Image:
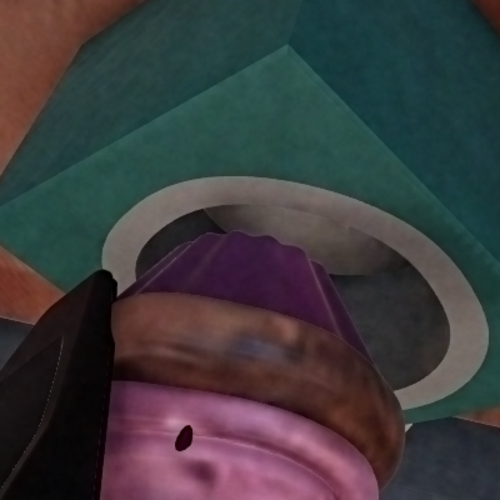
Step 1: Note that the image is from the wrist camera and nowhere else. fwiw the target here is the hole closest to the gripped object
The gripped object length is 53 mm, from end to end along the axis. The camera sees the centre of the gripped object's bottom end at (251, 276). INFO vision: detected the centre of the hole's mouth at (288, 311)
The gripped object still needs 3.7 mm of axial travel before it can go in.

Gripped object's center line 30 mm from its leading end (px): (216, 456)
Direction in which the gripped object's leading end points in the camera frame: [0.16, -0.69, 0.71]
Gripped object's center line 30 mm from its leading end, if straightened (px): (199, 451)
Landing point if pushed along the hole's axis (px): (257, 258)

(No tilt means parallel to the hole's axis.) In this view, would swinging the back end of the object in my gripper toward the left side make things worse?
No

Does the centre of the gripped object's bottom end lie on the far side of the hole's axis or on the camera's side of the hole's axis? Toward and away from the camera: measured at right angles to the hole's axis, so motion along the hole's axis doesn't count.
Camera's side

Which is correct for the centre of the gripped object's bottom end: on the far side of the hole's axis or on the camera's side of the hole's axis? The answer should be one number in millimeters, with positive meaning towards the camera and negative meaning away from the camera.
13

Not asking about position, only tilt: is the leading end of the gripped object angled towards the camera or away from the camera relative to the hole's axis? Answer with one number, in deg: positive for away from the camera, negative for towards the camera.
0
